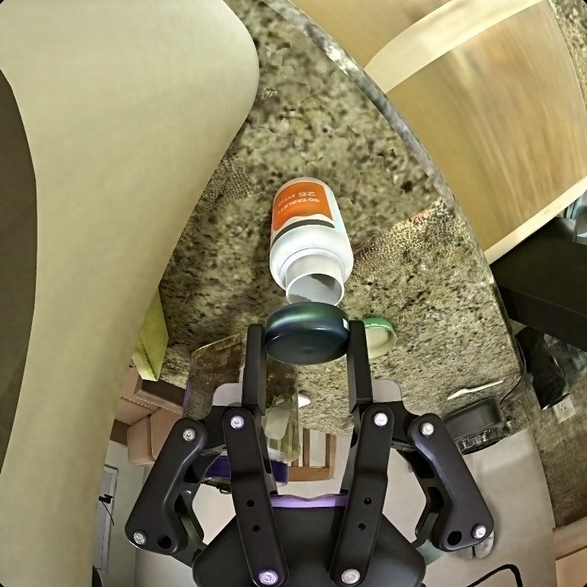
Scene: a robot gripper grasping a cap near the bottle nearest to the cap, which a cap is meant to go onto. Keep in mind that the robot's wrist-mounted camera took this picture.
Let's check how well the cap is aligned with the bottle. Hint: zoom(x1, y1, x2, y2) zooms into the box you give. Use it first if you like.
zoom(230, 220, 370, 360)
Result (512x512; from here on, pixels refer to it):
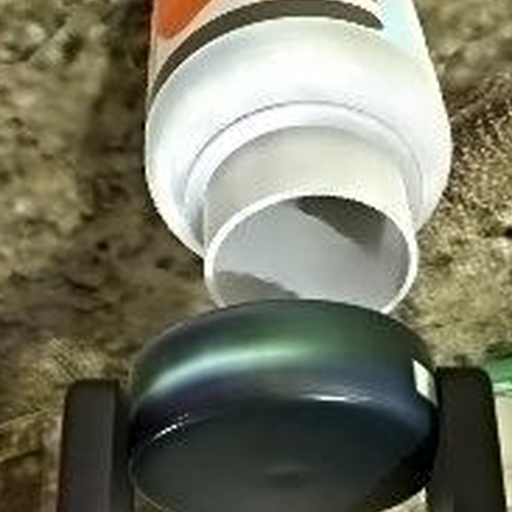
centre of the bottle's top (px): (312, 269)
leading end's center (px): (282, 382)
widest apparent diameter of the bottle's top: 216 px
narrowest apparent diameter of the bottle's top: 151 px
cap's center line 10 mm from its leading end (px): (286, 451)
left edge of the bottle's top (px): (204, 280)
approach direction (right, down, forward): [-0.03, -0.71, 0.70]
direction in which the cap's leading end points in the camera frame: [-0.02, -0.81, 0.59]
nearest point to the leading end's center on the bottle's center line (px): (325, 390)
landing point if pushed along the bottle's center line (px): (273, 261)

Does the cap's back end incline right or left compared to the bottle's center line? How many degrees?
left, 1°

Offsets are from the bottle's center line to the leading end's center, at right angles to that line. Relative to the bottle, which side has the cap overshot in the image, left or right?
Left

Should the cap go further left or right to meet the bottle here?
right

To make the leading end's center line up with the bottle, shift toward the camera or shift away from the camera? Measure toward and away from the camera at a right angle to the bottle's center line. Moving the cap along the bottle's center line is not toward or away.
away

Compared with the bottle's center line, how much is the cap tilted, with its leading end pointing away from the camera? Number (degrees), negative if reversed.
-9

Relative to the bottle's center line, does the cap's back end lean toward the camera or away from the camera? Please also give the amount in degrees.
away, 9°
